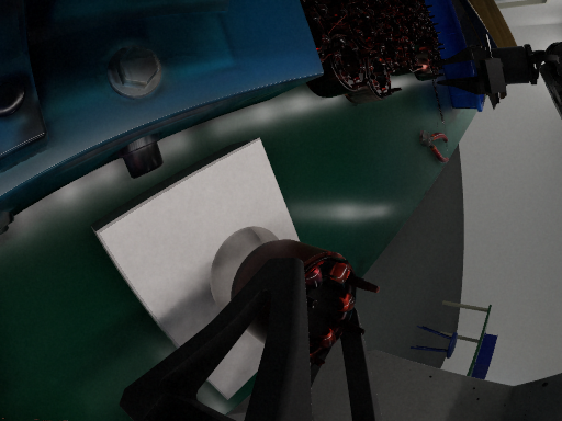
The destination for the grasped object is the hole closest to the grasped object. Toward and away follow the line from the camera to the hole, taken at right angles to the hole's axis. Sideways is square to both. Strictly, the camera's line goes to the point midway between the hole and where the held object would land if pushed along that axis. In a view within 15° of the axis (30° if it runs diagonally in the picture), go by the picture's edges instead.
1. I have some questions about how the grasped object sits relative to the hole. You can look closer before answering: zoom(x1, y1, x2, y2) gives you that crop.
zoom(170, 170, 390, 390)
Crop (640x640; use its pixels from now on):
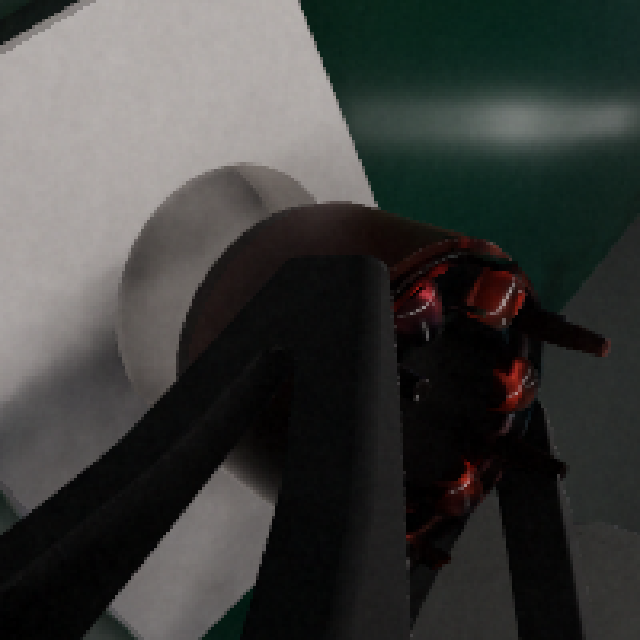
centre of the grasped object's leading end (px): (296, 339)
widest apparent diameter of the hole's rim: 274 px
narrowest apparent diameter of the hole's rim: 214 px
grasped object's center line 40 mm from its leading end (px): (488, 432)
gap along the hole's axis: 17.3 mm
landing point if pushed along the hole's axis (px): (233, 316)

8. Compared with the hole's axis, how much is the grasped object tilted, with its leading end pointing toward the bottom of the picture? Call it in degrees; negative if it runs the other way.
-5.1
